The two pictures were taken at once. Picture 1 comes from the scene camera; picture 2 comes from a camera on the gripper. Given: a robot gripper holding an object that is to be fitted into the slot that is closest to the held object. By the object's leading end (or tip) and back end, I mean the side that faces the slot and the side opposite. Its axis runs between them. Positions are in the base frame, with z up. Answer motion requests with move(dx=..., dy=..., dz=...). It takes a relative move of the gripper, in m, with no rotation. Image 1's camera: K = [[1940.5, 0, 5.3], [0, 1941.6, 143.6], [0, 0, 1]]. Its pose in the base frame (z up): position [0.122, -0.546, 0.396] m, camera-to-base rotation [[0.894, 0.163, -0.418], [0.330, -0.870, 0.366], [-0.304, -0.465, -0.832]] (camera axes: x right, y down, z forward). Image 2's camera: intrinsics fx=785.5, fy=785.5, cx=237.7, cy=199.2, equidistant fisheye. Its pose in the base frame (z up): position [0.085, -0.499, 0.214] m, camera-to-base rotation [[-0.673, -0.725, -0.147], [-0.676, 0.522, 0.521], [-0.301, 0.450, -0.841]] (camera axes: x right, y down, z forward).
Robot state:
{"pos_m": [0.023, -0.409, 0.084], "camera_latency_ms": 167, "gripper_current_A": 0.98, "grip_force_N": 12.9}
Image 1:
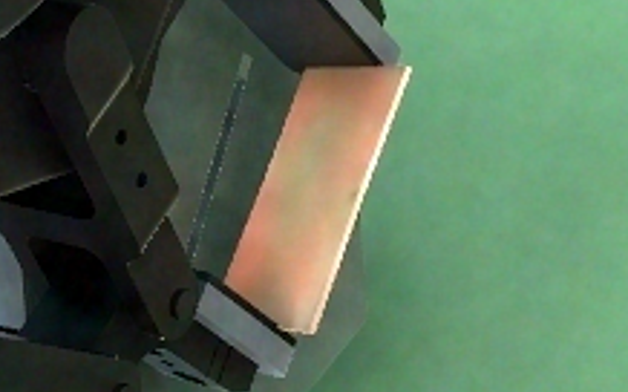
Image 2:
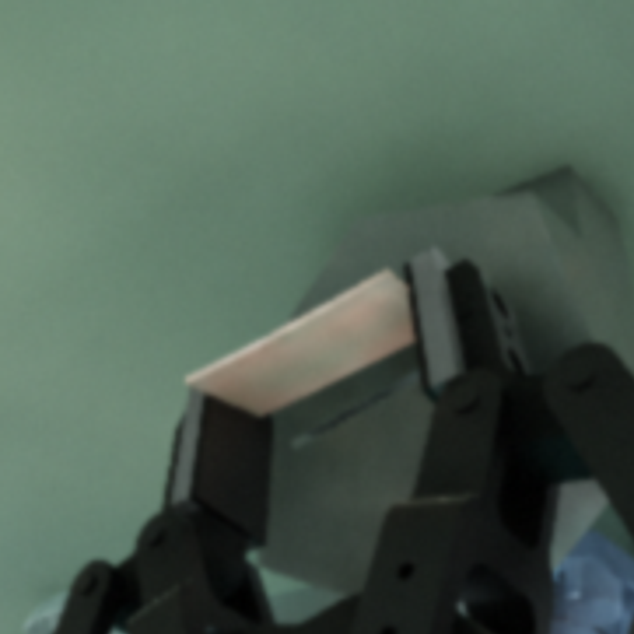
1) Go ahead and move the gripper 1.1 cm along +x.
move(dx=0.011, dy=0.000, dz=0.000)
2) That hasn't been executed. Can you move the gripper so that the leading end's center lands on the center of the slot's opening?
move(dx=-0.010, dy=-0.003, dz=-0.002)
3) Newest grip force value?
12.9 N
